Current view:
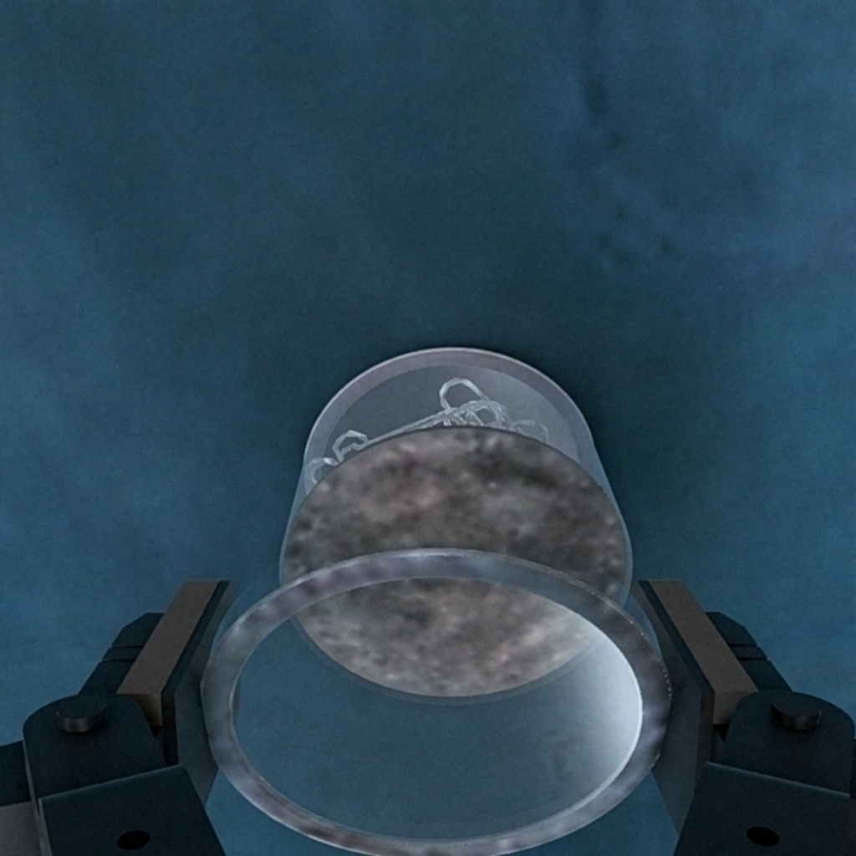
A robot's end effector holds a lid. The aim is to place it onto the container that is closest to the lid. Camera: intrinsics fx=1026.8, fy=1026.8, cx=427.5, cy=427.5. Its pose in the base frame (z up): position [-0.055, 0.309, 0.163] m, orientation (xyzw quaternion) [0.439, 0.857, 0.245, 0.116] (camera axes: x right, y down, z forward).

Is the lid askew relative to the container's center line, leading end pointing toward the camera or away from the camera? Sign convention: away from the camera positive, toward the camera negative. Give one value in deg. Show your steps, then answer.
If it were straight, the lid would be seen about 46° from end-on
It's seen about 50° from end-on
Its tail end leans 50 - 46 = 4° away from the camera, so its leading end points toward the camera
Final answer: -4
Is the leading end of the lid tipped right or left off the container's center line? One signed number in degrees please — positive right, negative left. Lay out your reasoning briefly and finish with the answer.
Leading end at (435, 690)
10 mm back along its center line: (435, 753)
If it were straight, that would be at (437, 749)
The difference has a component of 1.6 px left
At about 7.96 px/mm, that's 1.6 / 7.96 = 0.2 mm
Its tail end leans asin(0.2 / 10) = 1° that way, so its leading end points right
Final answer: 1
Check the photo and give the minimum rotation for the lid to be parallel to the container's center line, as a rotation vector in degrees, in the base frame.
[2, -4, 0]
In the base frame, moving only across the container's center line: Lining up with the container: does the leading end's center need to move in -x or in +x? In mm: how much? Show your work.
Move right ≈ 3.8 mm, along [-0.62, 0.78, 0.00]
Move away from the camera ≈ 8.3 mm, along [0.78, 0.62, 0.00]
x: 3.8 × -0.62 + 8.3 × 0.78 = 4.1 mm
Final answer: 4.1 mm +x
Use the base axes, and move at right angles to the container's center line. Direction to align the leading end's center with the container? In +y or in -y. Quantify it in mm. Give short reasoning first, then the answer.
Move right ≈ 3.8 mm, along [-0.62, 0.78, 0.00]
Move away from the camera ≈ 8.3 mm, along [0.78, 0.62, 0.00]
y: 3.8 × 0.78 + 8.3 × 0.62 = 8.1 mm
Final answer: 8.1 mm +y
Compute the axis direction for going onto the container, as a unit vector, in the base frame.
[0.00, 0.00, -1.00]
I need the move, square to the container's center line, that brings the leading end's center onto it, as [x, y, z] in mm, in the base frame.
[4.1, 8.1, 0.0]
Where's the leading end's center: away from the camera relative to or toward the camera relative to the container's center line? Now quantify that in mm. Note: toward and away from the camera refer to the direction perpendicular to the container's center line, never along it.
8.3 mm toward
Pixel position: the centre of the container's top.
(455, 574)
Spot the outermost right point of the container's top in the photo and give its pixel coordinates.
(632, 566)
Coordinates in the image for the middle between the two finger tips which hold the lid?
(433, 645)
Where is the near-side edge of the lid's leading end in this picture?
(425, 519)
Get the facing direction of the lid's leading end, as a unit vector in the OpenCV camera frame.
[0.00, -0.58, 0.81]
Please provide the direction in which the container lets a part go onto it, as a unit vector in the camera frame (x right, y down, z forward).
[-0.02, -0.52, 0.85]
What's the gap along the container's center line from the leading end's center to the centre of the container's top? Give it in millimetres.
34.1 mm
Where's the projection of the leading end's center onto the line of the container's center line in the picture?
(465, 732)
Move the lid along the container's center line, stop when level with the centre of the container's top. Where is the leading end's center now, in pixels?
(430, 535)
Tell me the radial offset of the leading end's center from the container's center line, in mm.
9.1
